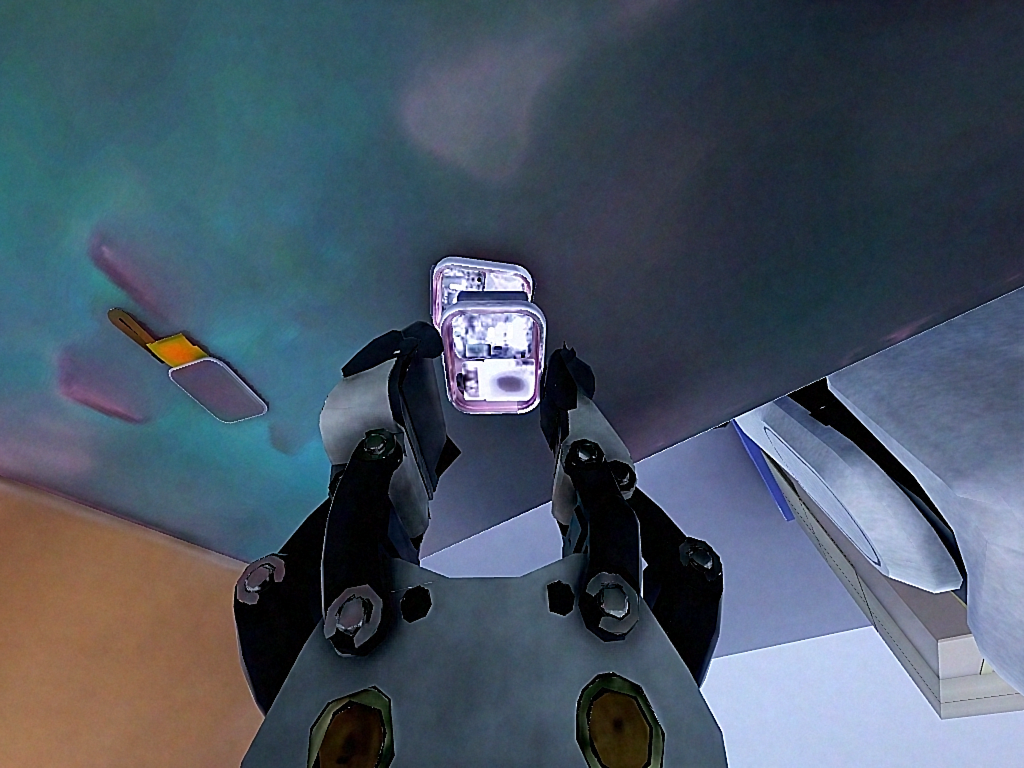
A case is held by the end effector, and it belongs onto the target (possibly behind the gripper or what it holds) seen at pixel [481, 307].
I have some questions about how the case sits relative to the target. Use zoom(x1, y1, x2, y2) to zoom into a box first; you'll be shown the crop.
zoom(350, 230, 600, 480)
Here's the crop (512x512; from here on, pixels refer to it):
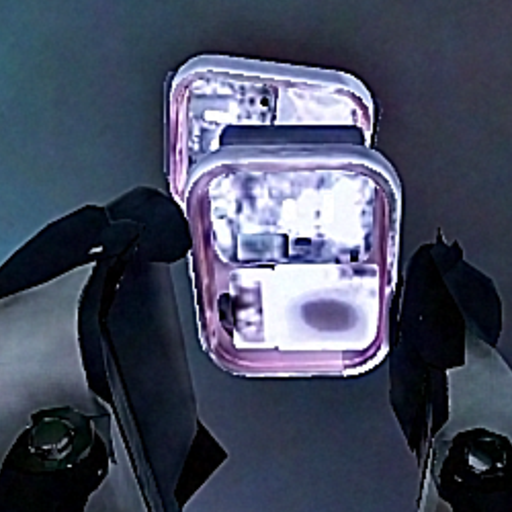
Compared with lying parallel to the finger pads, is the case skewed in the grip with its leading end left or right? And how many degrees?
Right, 1°
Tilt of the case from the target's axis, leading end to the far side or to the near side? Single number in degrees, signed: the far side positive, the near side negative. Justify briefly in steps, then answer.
If it were straight, the case would be seen about 32° from end-on
It's seen about 27° from end-on
Its back end leans 32 - 27 = 5° to the near side, so its leading end points to the far side
So: +5
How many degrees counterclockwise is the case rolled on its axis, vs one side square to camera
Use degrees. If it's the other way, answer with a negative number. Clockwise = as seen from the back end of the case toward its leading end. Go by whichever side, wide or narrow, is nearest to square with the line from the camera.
+5
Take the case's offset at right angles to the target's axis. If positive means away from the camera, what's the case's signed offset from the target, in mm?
+3.8 mm
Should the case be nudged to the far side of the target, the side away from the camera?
No
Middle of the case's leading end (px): (296, 247)
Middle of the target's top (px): (268, 158)
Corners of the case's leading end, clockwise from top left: (197, 123), (386, 122), (377, 349), (222, 351)
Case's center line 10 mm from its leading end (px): (294, 272)
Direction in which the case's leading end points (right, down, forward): [-0.02, -0.54, 0.84]
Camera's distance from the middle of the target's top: 16.4 cm
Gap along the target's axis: 30.9 mm
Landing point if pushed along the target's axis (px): (298, 176)
